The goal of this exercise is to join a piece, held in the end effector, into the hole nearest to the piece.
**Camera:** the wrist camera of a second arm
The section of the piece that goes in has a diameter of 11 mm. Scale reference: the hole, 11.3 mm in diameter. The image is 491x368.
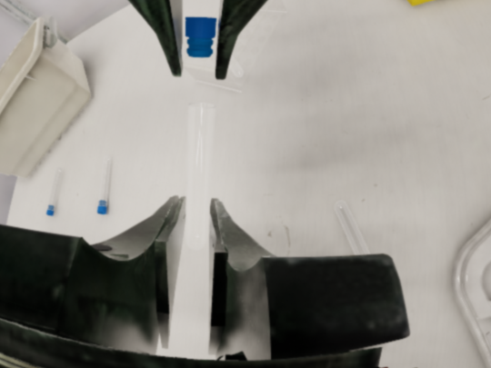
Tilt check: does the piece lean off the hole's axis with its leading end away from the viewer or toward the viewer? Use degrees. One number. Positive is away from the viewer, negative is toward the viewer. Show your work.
If it were straight, the piece would be seen about 89° from end-on
It's seen about 82° from end-on
Its tail end leans 89 - 82 = 7° toward the viewer, so its leading end points away from the viewer
=> 7
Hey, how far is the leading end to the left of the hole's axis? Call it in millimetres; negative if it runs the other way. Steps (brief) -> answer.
Leading end at [199, 56], hole at [202, 105]
Gap along the axis ≈ 21.3 mm
Pushed straight in, it lands at [197, 104]
Its miss has a component of 4.7 px to the left
Scale that way ≈ 2.3 px/mm
Offset = 4.7 / 2.3 = 2.0 mm
=> 2.0
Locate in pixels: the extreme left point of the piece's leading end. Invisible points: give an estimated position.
[186, 55]
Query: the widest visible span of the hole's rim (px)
26 px
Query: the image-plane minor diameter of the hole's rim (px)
5 px
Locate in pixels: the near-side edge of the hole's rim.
[202, 107]
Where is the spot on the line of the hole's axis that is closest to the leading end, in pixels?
[204, 56]
